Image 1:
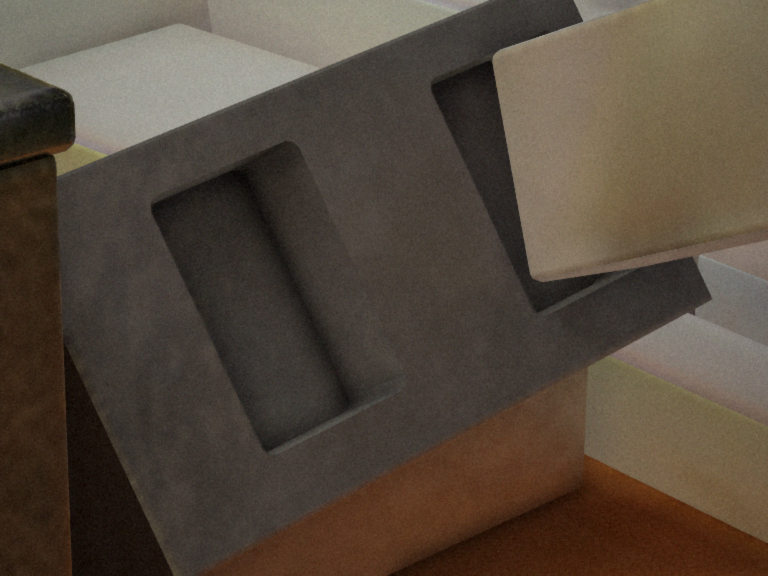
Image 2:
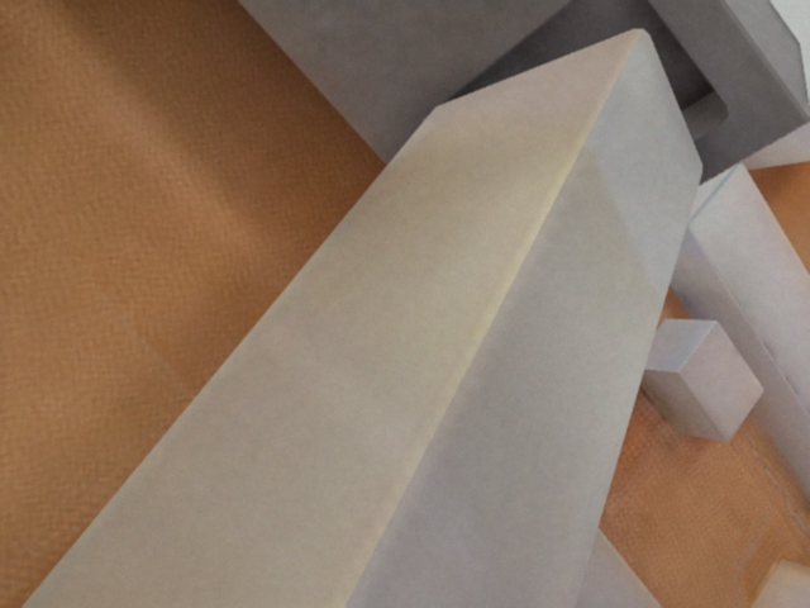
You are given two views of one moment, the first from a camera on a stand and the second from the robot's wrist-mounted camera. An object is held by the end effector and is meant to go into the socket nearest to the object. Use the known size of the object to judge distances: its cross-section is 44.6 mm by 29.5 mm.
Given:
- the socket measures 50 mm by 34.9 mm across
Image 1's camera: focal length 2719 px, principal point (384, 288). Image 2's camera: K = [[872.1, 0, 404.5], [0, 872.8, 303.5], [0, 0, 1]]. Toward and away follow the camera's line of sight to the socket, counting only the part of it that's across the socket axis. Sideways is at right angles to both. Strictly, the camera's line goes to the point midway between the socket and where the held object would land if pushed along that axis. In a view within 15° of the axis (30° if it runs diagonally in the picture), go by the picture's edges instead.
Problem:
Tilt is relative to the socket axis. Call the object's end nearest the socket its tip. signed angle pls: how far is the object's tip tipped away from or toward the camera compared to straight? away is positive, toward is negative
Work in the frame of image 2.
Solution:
-4°
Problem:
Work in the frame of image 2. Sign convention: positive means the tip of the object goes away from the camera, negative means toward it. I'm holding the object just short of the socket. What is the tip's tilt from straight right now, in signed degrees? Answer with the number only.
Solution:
-4
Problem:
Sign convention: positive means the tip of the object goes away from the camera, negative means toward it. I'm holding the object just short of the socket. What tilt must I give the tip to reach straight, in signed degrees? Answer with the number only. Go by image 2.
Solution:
4
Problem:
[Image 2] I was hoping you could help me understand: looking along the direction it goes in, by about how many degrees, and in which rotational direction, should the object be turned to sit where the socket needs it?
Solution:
14° counterclockwise
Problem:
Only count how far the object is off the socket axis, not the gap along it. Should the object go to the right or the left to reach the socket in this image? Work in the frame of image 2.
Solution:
The left
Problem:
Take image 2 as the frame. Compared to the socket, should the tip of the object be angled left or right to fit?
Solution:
Left.
